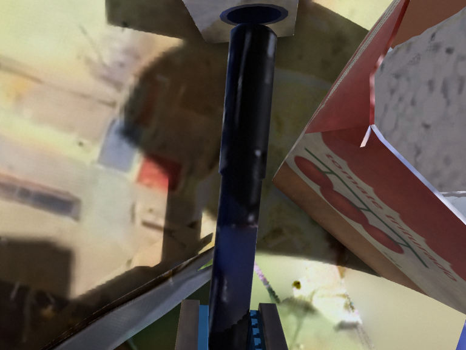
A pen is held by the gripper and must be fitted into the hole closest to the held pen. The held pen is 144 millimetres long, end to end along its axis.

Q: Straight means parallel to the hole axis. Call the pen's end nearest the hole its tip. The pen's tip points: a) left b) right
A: b
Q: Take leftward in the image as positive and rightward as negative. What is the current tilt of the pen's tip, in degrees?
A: -8.5°
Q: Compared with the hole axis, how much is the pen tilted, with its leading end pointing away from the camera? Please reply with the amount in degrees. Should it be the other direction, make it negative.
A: 1.3
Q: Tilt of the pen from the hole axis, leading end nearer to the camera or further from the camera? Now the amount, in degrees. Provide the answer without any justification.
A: 1.3 degrees further
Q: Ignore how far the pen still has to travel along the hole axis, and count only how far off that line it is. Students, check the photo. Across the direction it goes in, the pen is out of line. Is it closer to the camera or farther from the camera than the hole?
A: Closer
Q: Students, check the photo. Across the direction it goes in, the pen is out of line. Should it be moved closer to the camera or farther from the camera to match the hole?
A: Farther
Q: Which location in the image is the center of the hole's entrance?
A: (254, 15)
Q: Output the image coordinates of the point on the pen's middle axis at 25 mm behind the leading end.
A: (247, 100)
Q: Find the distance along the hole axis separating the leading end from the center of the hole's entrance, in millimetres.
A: 6.9
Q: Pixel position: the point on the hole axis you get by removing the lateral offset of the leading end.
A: (255, 35)
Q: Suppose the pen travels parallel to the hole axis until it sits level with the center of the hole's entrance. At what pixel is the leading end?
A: (253, 8)
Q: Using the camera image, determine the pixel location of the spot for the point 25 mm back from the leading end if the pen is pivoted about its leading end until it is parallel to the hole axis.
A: (257, 100)
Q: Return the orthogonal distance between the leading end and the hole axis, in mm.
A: 6.4
